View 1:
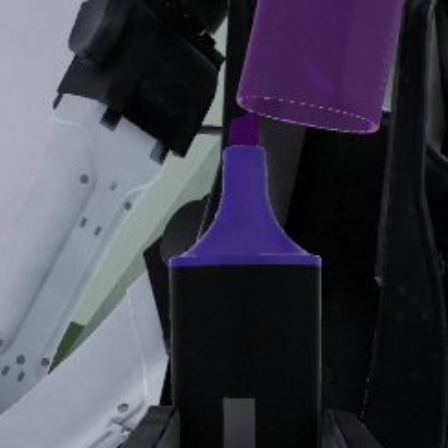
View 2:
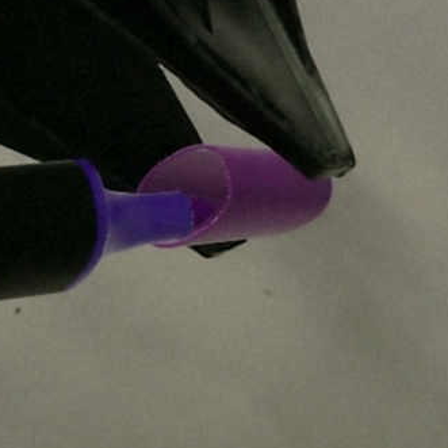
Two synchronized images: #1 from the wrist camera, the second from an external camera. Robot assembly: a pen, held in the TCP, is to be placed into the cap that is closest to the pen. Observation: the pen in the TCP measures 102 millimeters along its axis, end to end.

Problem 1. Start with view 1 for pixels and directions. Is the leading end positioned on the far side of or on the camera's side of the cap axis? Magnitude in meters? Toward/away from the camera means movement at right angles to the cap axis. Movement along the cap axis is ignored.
0.0052 m to the camera's side

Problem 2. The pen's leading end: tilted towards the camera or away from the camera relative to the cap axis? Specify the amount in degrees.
1° away

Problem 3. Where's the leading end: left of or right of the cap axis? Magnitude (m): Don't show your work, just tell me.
0.0112 m left

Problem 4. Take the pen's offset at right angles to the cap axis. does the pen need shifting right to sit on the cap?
yes
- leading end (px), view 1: (245, 112)
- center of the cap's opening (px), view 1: (306, 115)
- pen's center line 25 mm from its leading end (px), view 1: (245, 252)
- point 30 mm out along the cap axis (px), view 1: (273, 274)
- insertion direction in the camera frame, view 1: [0.20, -0.98, -0.08]
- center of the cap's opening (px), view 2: (179, 197)
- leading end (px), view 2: (215, 211)
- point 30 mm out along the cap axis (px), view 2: (34, 201)
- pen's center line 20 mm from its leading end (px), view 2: (106, 224)
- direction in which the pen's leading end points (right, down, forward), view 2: [0.78, -0.07, 0.62]
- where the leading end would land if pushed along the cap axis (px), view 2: (227, 211)
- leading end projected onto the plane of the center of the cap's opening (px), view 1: (248, 95)

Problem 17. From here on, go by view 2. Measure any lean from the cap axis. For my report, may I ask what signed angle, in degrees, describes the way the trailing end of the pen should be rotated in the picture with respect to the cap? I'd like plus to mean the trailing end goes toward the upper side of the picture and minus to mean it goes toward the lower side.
+3°
